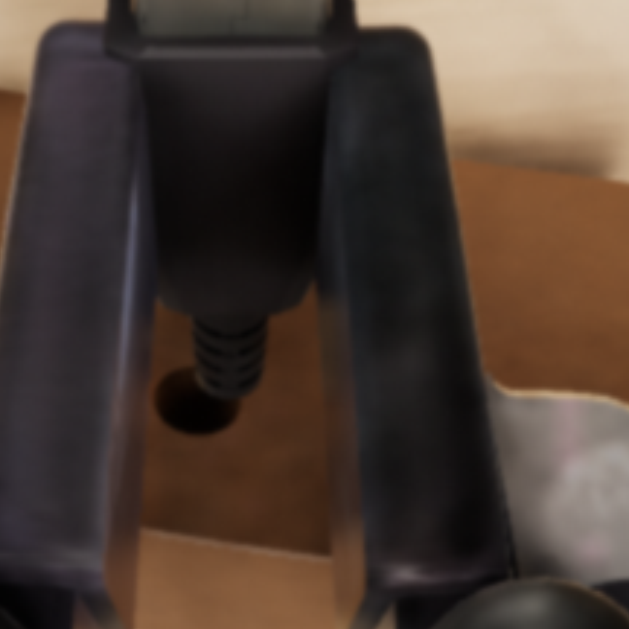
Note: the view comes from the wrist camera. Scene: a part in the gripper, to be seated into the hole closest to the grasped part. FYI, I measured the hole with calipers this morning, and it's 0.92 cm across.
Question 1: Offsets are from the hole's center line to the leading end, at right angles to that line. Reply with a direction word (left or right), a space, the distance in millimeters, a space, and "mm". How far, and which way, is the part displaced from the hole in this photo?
right 2.9 mm

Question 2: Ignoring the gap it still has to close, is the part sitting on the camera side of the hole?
Yes

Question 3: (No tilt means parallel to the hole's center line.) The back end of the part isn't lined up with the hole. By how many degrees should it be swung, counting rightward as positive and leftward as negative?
+3°

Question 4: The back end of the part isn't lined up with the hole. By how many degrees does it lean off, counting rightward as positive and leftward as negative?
-3°

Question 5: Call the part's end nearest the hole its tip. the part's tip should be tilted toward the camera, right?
yes

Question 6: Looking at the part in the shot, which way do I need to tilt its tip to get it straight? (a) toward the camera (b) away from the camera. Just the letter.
a
